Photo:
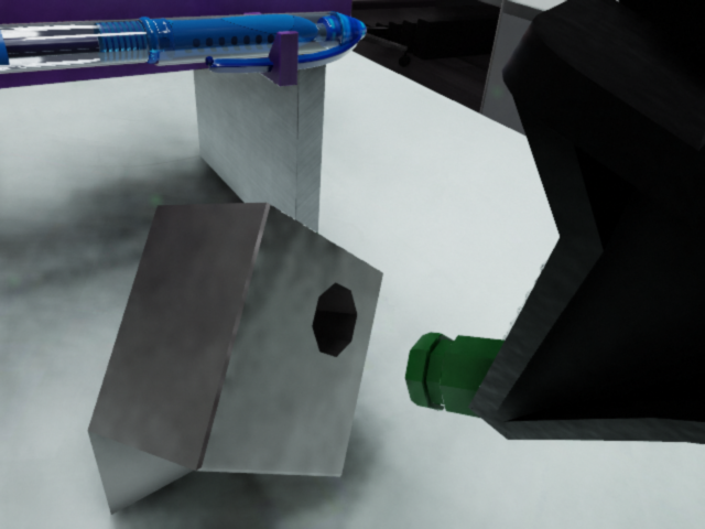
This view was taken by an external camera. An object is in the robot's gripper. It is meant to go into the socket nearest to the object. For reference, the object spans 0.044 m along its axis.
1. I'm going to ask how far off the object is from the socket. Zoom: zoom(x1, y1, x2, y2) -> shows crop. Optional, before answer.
zoom(260, 250, 530, 520)
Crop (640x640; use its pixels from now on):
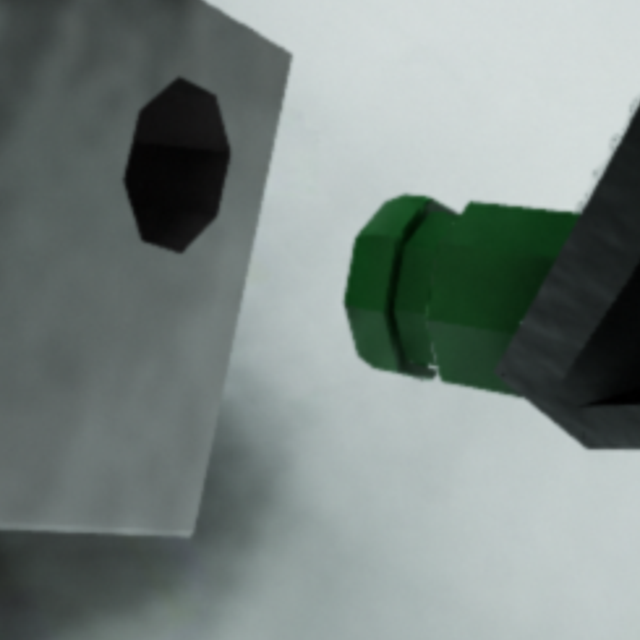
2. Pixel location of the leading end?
(383, 282)
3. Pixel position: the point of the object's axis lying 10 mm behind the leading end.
(475, 296)
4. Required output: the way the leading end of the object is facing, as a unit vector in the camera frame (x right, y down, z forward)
[-0.81, -0.03, 0.58]
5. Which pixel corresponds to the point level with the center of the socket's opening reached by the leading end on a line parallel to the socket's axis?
(182, 249)
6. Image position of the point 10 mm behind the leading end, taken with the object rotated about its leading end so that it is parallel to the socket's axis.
(476, 298)
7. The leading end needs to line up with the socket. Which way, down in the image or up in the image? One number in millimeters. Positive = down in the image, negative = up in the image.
-9.0
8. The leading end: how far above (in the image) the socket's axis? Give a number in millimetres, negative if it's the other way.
-9.0
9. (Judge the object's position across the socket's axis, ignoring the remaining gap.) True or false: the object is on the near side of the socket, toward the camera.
False
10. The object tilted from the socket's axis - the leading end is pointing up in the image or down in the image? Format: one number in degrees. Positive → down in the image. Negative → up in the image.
+1
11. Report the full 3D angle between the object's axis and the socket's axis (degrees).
1°
